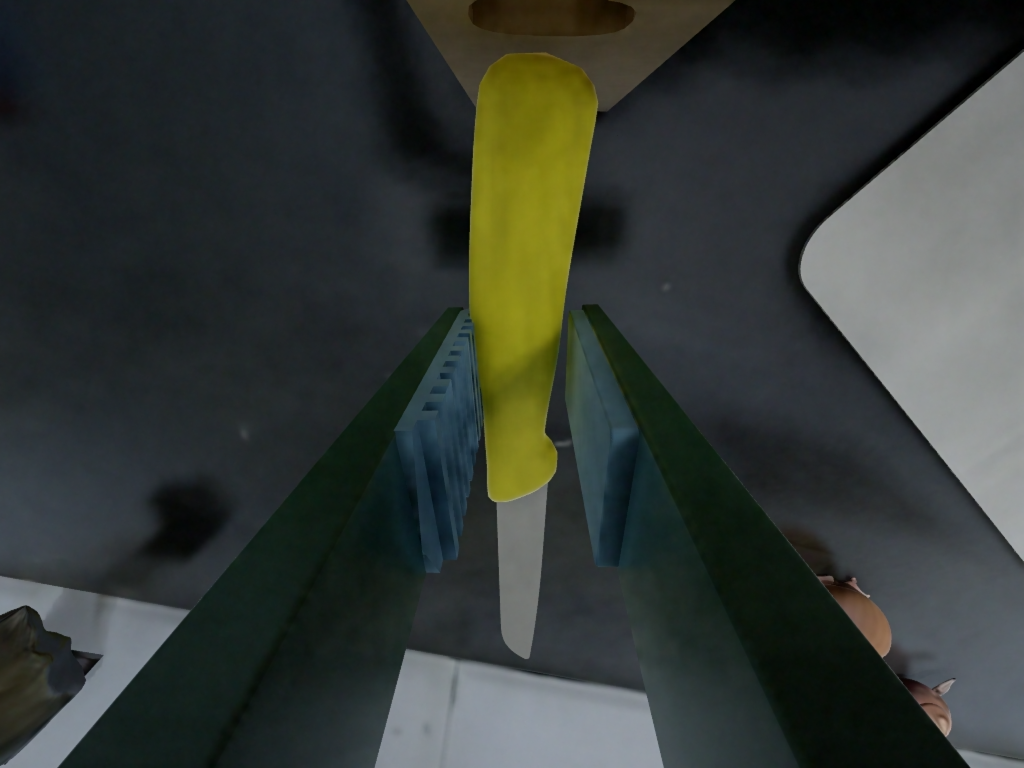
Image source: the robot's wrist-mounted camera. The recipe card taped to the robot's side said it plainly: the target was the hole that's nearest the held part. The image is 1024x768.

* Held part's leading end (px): [535, 52]
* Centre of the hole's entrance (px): [551, 18]
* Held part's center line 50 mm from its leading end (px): [519, 352]
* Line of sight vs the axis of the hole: 74 degrees
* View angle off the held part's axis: 76 degrees
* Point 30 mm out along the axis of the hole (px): [539, 241]
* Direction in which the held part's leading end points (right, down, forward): [0.04, -0.87, -0.49]
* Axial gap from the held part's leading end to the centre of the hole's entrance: 3.2 mm
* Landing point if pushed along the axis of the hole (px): [536, 23]
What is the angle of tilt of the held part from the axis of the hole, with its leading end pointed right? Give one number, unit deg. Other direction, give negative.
1
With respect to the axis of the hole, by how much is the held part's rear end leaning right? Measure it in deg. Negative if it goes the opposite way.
-1
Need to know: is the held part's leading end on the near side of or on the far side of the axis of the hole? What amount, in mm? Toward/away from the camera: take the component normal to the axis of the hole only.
Far side, 1.9 mm
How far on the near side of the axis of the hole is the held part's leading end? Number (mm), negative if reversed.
-1.9
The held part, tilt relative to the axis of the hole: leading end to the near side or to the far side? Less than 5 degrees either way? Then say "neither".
neither
